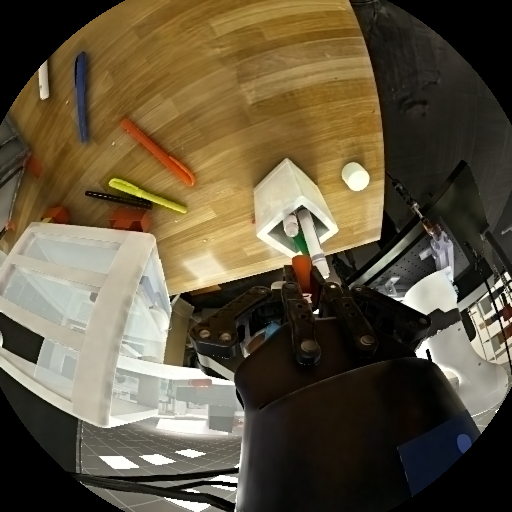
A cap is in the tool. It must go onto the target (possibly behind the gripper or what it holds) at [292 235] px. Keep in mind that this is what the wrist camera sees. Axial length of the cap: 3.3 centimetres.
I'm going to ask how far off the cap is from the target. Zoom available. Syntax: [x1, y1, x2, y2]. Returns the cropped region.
[250, 200, 350, 300]
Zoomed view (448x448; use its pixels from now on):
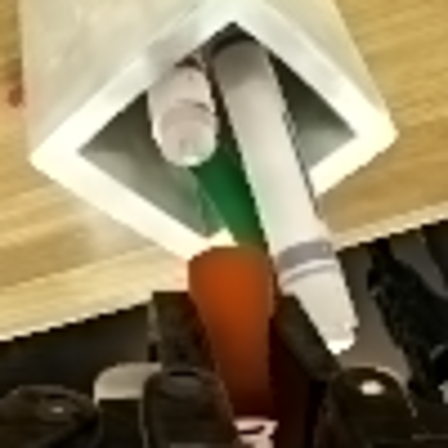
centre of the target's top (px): [191, 159]
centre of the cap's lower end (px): [228, 262]
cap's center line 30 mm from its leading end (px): [240, 414]
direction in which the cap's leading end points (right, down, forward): [0.02, -0.89, 0.45]
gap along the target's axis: 26.7 mm
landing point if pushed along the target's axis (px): [205, 165]
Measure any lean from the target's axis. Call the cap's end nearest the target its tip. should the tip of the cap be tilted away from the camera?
yes
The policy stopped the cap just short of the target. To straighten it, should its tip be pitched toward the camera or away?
Its tip should be pitched away from the camera.
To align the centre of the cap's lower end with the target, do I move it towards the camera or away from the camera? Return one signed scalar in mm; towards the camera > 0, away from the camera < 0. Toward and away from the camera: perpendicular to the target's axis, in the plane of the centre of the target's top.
2.5
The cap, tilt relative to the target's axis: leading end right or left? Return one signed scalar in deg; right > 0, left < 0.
6.7
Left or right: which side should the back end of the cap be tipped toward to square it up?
Right
